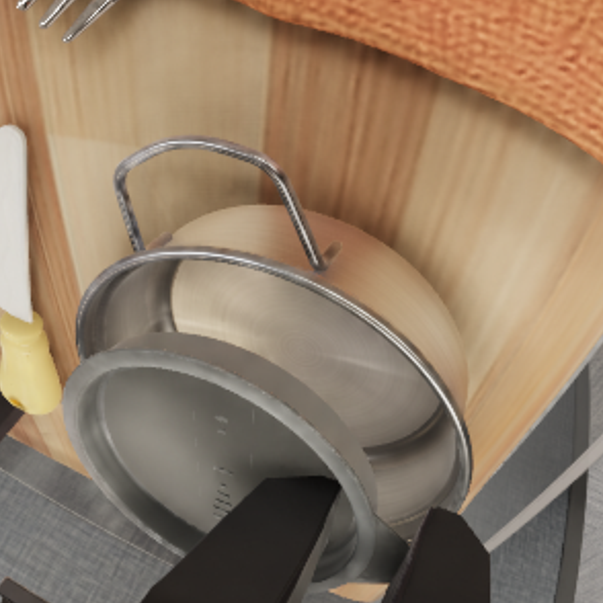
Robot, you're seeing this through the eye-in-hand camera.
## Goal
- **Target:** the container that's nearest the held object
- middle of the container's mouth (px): x=253, y=435
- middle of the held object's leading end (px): x=223, y=463
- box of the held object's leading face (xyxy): [93, 328, 378, 559]
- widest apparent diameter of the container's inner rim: 414 px
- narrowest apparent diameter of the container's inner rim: 231 px
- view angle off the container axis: 59°
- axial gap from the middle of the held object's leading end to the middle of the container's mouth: 16 mm
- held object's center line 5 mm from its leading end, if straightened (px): x=212, y=484
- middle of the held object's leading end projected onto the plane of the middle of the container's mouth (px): x=257, y=404

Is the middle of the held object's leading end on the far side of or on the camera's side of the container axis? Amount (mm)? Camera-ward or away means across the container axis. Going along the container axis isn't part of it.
camera's side, 12 mm

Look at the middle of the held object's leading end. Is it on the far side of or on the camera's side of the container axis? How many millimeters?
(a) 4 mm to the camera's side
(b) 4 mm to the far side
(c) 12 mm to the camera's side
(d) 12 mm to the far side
c

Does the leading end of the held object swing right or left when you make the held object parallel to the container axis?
left

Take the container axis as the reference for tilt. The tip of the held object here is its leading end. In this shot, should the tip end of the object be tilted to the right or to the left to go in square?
It should be tilted to the left.

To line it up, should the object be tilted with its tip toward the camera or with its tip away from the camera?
Tilt it 7° with its tip toward the camera.

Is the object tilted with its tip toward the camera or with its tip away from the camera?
It's tilted 7° with its tip away from the camera.
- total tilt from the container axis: 7°
